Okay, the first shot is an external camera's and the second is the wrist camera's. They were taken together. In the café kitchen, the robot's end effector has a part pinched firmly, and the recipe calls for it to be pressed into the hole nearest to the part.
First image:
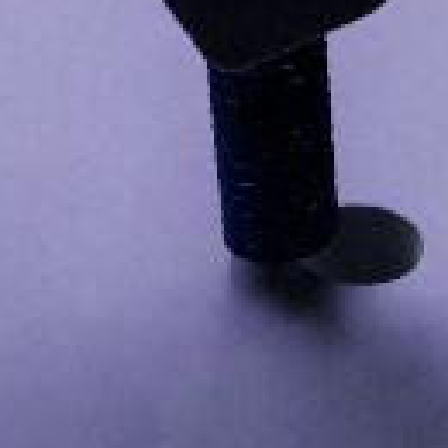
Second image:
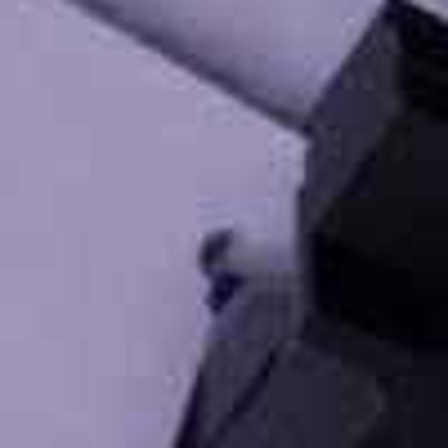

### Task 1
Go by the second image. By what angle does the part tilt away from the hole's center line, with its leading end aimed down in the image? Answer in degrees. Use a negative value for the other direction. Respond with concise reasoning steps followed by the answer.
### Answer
Leading end at [230, 296]
10 mm back along its center line: [247, 318]
If it were straight, that would be at [248, 313]
The difference has a component of 4.9 px down in the image
At about 6.42 px/mm, that's 4.9 / 6.42 = 0.8 mm
Its rear end leans asin(0.8 / 10) = 5° that way, so its leading end points up in the image
Final answer: -5
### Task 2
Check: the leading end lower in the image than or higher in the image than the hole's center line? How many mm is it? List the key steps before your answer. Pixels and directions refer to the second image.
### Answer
Leading end at [230, 296], hole at [226, 257]
Gap along the axis ≈ 2.5 mm
Pushed straight in, it lands at [226, 292]
Its miss has a component of 35.3 px down in the image
Scale that way ≈ 6.1 px/mm
Offset = 35.3 / 6.1 = 5.8 mm
Final answer: 5.8 mm lower
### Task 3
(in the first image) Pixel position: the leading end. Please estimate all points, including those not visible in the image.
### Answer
[280, 230]
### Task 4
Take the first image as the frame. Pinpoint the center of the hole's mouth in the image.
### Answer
[359, 242]
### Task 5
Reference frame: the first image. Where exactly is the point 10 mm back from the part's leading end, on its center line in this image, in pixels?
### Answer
[270, 108]
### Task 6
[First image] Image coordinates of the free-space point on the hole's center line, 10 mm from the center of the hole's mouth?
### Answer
[363, 122]
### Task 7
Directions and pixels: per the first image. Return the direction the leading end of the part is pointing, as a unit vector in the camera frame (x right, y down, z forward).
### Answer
[0.06, 0.85, 0.52]
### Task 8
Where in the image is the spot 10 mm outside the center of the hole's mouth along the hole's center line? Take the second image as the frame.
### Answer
[244, 272]
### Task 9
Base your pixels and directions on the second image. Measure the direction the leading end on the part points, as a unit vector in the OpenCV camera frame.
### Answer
[-0.23, -0.21, 0.95]
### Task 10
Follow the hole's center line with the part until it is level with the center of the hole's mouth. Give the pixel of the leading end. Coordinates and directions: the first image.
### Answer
[280, 260]
